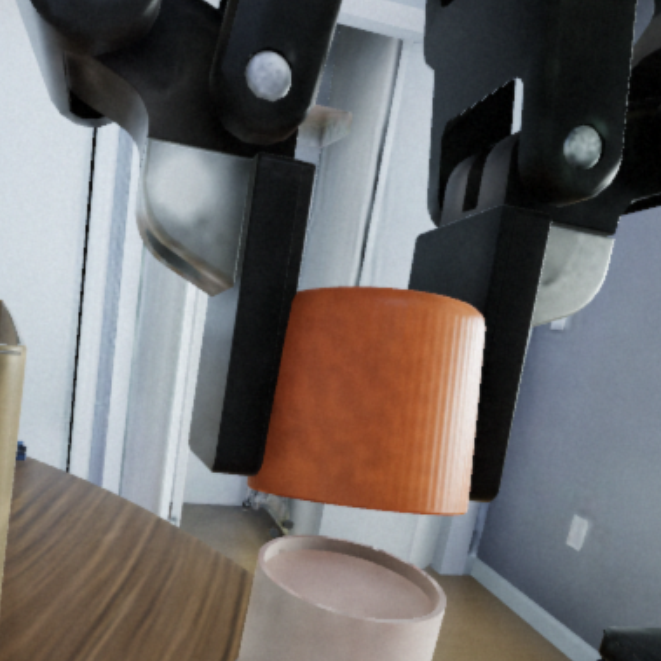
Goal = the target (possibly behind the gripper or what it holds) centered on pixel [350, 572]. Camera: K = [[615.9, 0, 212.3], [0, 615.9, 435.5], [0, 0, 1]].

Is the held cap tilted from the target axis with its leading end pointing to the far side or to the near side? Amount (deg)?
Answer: 12° to the near side

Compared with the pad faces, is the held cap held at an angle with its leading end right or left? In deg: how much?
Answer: 1° right

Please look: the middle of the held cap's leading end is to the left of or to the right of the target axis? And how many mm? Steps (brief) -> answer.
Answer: Leading end at (352, 497), target at (350, 572)
Gap along the axis ≈ 9.0 mm
Pushed straight on, it lands at (338, 560)
Its miss has a component of 14.0 px left
Scale that way ≈ 7.87 px/mm
Offset = 14.0 / 7.87 = 1.8 mm
So: 1.8 mm left

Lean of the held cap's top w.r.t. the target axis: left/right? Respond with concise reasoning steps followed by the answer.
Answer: Leading end at (352, 497)
20 mm back along its center line: (368, 345)
If it were straight, that would be at (386, 345)
The difference has a component of 18.2 px left
At about 8.12 px/mm, that's 18.2 / 8.12 = 2.2 mm
Its top leans asin(2.2 / 20) = 6° that way, so its leading end points right
So: Left

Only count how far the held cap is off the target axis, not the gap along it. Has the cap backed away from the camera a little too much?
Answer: Yes

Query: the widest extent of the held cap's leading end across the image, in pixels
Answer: 221

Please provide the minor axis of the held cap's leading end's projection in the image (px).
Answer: 17

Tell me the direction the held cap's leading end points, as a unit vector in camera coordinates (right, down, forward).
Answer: [-0.11, 0.99, 0.00]

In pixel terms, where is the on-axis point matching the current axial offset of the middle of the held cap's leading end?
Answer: (365, 507)
